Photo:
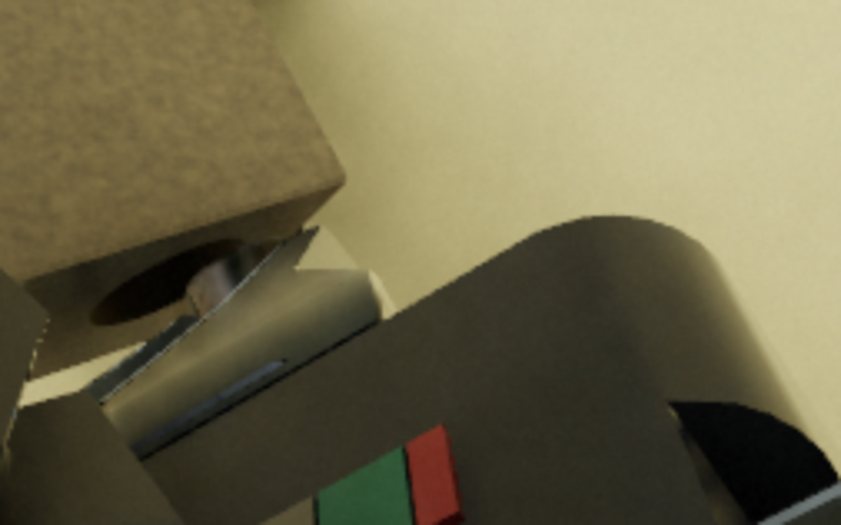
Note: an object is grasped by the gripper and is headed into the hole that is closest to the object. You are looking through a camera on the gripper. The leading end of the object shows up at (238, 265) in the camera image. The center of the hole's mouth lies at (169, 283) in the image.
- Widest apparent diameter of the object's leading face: 124 px
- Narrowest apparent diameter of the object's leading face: 33 px
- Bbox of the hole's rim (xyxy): [89, 238, 246, 325]
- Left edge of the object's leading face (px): (183, 293)
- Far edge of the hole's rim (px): (180, 300)
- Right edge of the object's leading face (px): (293, 237)
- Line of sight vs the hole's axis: 76°
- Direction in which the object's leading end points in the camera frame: [-0.44, -0.85, 0.27]
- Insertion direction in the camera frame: [-0.45, -0.86, 0.24]
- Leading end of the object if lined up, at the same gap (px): (173, 291)
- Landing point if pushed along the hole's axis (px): (234, 257)
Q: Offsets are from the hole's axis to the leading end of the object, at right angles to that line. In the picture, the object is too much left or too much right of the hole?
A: Too much right
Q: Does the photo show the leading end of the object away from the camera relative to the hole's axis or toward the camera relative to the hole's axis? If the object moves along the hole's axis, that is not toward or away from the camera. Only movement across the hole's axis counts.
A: Away
